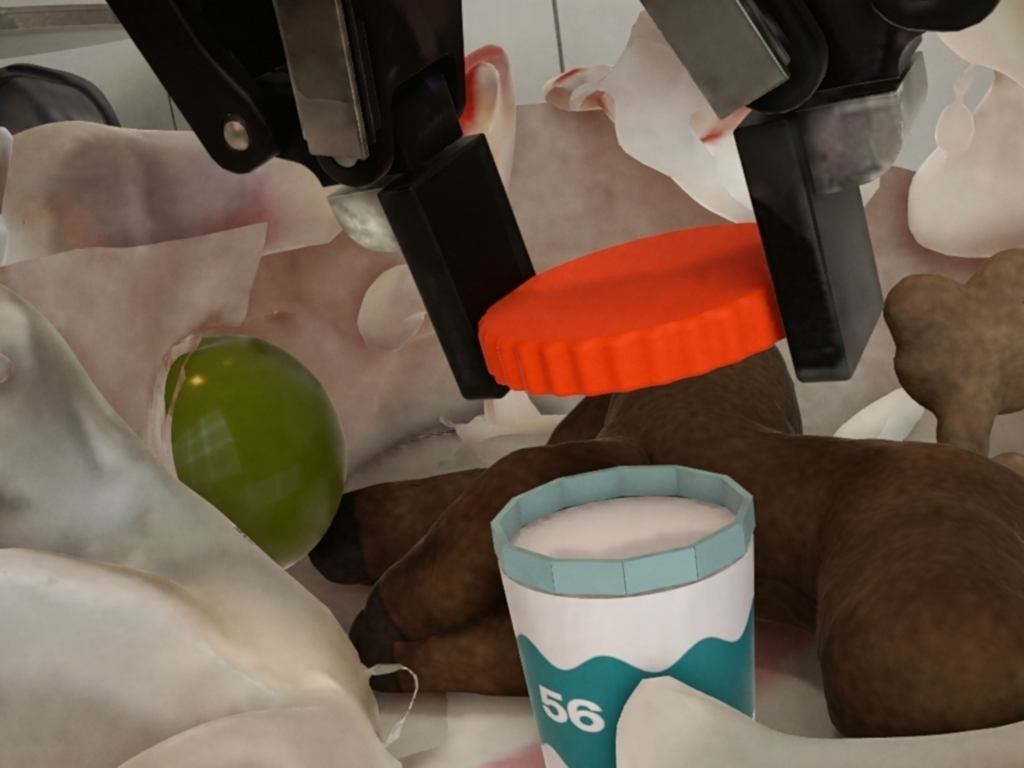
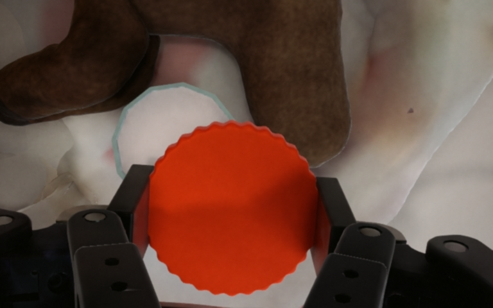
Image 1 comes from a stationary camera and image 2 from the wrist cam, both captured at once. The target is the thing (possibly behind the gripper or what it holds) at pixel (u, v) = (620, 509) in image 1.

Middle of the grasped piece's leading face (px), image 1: (656, 326)
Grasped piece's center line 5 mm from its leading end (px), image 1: (648, 295)
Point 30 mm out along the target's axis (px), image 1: (600, 343)
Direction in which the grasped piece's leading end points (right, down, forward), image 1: [0.27, 0.91, 0.31]
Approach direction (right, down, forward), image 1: [0.14, 0.96, 0.25]
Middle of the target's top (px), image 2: (176, 146)
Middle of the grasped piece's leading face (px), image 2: (232, 205)
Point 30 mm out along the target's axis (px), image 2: (174, 151)
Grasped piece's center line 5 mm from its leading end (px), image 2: (231, 210)
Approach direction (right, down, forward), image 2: [-0.10, -0.06, 0.99]
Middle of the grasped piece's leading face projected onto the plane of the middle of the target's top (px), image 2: (224, 190)
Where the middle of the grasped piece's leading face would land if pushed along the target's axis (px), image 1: (680, 551)

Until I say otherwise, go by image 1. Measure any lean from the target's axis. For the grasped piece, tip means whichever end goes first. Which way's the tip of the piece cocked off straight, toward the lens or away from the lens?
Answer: Away

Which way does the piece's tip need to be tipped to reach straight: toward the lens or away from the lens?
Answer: Toward the lens, by 5°.

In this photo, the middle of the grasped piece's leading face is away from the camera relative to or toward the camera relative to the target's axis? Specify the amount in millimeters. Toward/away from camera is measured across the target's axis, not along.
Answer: Toward, 21 mm

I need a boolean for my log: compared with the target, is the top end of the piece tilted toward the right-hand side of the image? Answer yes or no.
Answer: no

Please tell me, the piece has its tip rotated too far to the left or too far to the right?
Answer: Too far to the right.

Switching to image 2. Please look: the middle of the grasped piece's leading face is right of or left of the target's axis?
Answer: Right

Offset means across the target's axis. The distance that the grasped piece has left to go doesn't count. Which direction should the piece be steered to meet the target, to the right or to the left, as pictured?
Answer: It should be steered to the left.
